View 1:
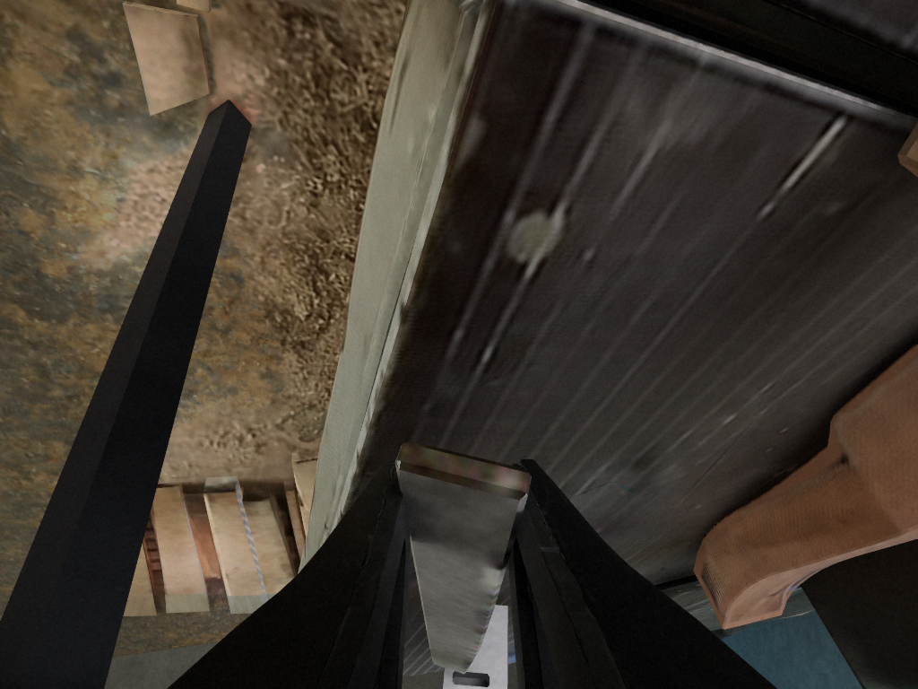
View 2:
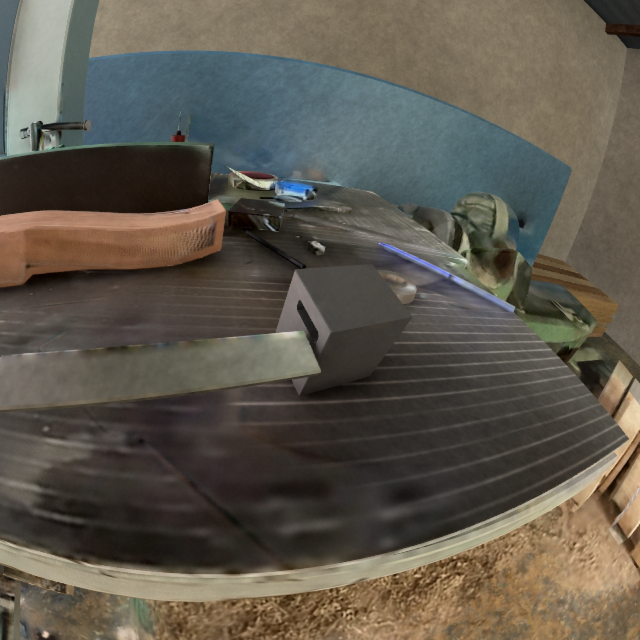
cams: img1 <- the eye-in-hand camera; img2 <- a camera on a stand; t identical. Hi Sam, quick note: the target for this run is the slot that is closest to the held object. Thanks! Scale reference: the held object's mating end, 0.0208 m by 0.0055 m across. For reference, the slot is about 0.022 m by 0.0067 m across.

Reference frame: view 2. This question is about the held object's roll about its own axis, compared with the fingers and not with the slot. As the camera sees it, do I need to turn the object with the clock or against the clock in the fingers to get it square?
against
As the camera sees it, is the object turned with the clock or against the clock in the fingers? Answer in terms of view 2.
with
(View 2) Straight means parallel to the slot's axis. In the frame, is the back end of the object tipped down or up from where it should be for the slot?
up
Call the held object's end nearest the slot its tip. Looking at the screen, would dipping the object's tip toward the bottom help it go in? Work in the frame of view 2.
No
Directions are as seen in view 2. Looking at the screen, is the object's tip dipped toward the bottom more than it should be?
Yes
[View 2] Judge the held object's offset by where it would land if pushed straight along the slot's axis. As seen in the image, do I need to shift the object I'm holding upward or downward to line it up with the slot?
upward
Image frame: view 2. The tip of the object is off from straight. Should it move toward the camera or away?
toward
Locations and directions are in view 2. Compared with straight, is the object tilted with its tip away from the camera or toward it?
It's tilted with its tip away from the camera.
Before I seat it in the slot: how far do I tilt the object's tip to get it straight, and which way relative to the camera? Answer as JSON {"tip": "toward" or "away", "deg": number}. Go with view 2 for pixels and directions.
{"tip": "toward", "deg": 2.2}
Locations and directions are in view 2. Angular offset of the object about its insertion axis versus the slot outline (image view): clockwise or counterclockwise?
clockwise
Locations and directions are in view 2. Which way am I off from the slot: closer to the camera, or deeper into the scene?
Closer to the camera.
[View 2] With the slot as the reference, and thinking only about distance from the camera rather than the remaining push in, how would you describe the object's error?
Closer to the camera than the target
